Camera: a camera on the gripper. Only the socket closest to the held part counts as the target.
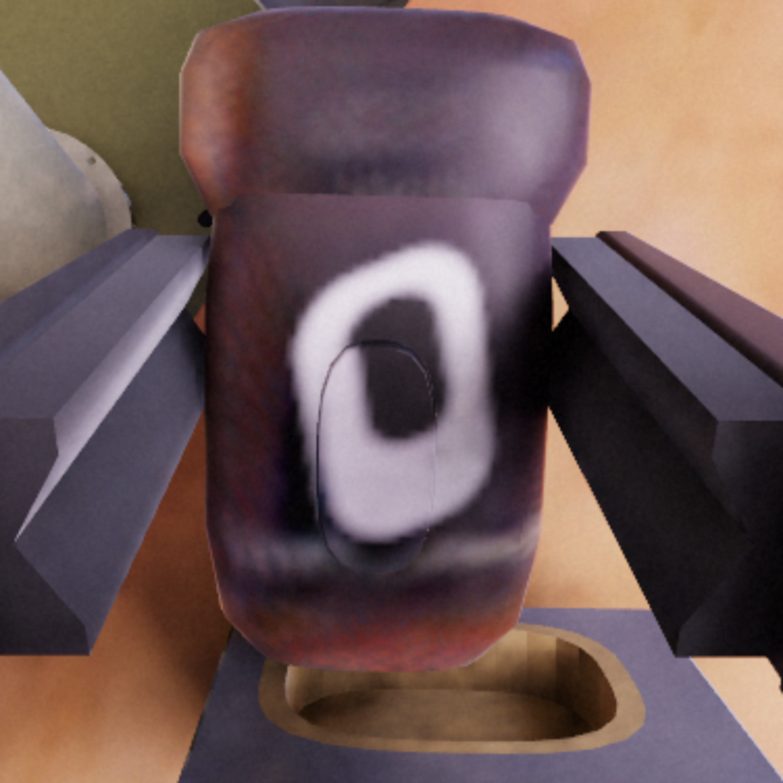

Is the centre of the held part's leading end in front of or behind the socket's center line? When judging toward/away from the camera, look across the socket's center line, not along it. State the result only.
Behind

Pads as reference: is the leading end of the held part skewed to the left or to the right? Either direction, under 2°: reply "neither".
neither

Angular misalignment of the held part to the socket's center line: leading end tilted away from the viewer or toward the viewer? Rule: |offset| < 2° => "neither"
neither

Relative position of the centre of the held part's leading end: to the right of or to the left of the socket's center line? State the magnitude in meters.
Left, 0.0113 m

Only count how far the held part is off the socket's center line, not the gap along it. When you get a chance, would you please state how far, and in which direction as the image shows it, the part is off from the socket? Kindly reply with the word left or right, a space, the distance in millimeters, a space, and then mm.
left 11.3 mm
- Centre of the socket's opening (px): (447, 676)
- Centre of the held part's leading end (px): (369, 643)
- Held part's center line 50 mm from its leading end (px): (378, 311)
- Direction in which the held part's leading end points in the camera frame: [-0.03, 0.99, 0.10]
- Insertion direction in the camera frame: [-0.02, 1.00, 0.08]

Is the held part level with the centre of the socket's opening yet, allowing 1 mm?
Yes
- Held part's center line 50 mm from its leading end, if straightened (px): (375, 310)
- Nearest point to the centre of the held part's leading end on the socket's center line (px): (447, 673)
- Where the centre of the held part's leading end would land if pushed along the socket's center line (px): (369, 646)
